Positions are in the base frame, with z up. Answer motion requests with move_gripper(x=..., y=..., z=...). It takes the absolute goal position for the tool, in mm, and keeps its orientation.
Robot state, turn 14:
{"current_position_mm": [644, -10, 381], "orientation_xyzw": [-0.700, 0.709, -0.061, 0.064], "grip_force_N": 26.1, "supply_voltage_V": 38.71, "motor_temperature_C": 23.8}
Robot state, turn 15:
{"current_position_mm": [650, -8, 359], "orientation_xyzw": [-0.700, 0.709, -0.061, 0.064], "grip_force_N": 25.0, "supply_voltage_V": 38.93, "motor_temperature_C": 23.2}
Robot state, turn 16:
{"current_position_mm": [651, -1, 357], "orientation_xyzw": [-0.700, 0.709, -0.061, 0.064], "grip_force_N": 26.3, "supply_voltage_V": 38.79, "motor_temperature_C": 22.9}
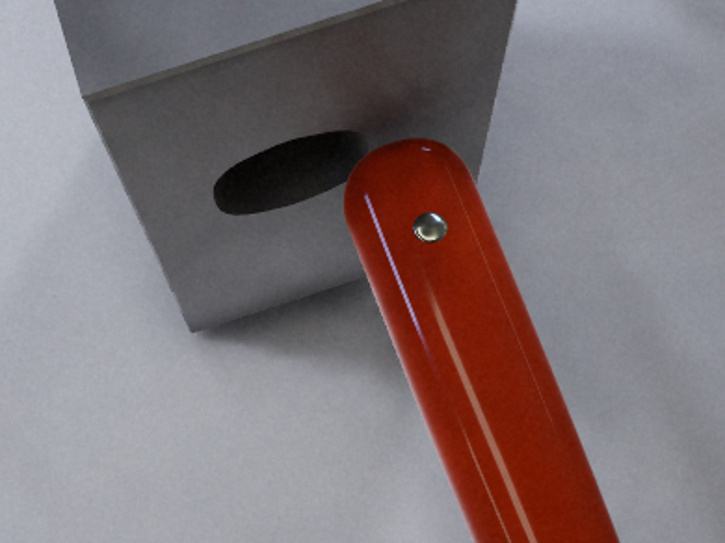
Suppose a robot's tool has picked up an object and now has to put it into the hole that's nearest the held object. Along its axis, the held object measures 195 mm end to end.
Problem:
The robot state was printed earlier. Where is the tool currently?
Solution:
[651, -1, 357]
